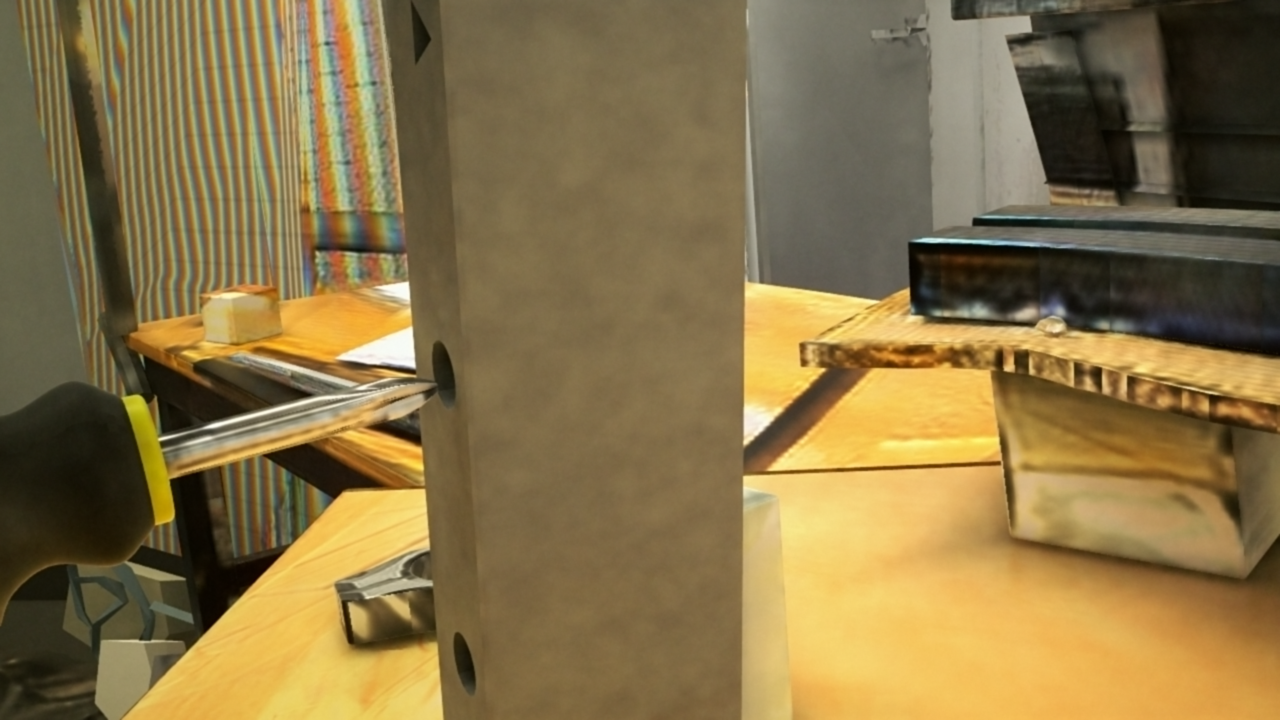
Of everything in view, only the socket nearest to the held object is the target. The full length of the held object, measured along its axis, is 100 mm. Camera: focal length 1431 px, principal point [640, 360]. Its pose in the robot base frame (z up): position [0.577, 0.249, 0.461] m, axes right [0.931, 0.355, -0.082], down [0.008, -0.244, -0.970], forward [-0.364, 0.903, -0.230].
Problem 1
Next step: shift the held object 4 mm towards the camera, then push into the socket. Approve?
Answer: No. That move goes the wrong way. Tilt the held object's rear end 4 degrees up in the image, pivoting on its leading end. Move the held object 4 mm away from the camera. Then slide it straight in.
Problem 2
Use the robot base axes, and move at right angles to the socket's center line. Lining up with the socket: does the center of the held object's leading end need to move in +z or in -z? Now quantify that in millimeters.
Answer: 0 mm
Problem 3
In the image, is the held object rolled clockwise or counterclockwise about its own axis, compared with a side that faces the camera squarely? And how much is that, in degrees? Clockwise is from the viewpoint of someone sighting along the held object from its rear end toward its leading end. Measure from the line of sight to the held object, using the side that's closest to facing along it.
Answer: Clockwise, 25 degrees
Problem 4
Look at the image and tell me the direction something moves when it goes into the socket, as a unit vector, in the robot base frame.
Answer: [0.68, 0.73, 0.00]
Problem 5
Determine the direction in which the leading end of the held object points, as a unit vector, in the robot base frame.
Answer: [0.69, 0.72, 0.07]
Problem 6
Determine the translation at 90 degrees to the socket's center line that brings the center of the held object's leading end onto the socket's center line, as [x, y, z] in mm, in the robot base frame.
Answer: [-3.4, 3.2, 0.2]
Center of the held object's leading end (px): [436, 386]
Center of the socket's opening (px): [443, 375]
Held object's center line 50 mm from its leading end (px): [52, 486]
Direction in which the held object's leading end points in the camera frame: [0.89, -0.24, 0.39]
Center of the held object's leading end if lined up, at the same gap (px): [426, 378]
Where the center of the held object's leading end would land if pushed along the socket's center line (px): [454, 382]
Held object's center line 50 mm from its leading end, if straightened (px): [46, 459]
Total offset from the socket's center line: 5 mm
